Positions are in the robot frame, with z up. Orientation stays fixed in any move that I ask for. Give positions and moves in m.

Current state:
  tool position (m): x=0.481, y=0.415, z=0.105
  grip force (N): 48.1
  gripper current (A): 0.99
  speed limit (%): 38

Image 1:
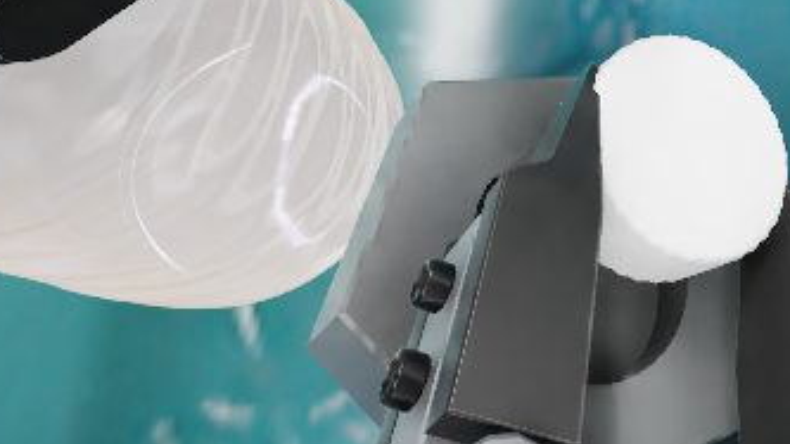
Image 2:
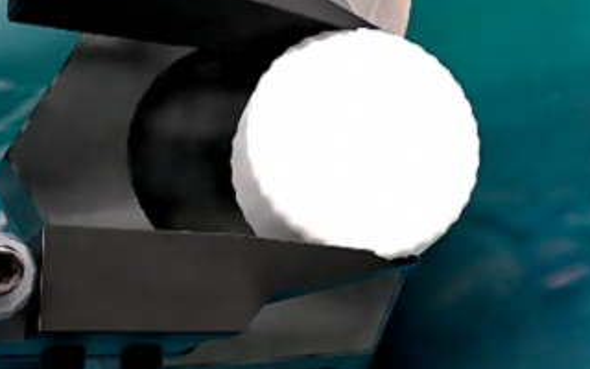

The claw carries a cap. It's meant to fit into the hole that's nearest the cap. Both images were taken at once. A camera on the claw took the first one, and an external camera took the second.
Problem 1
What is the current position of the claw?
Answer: x=0.481, y=0.415, z=0.105
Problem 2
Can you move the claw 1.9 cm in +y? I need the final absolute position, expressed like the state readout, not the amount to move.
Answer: x=0.481, y=0.434, z=0.105
